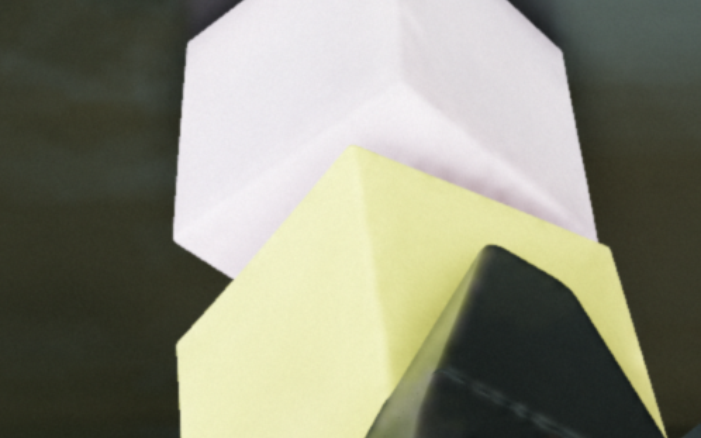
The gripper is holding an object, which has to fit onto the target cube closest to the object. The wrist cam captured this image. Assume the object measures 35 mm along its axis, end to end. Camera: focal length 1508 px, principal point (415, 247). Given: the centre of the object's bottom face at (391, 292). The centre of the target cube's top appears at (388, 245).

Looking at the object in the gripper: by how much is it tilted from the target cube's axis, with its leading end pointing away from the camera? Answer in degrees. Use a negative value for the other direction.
-0.4

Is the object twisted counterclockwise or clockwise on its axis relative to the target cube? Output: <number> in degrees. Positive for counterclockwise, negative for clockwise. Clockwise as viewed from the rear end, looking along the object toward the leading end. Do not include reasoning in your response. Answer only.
13.3

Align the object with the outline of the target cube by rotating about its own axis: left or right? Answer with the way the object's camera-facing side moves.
Right

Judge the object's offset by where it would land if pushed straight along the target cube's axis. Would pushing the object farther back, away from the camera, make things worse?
No

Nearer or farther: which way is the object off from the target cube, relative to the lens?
Nearer

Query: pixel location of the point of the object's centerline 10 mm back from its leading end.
(403, 365)

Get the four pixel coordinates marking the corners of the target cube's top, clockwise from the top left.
(167, 242), (400, 80), (602, 248), (377, 378)

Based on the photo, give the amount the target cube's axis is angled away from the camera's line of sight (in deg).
47.8

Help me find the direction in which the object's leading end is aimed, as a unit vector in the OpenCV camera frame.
[-0.14, -0.74, 0.66]

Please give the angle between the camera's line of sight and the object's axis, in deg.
50.2

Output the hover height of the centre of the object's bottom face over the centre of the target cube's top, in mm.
8.8

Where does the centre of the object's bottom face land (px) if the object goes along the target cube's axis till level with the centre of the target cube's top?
(387, 233)

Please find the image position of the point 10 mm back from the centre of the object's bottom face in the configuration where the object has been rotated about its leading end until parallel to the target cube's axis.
(394, 365)
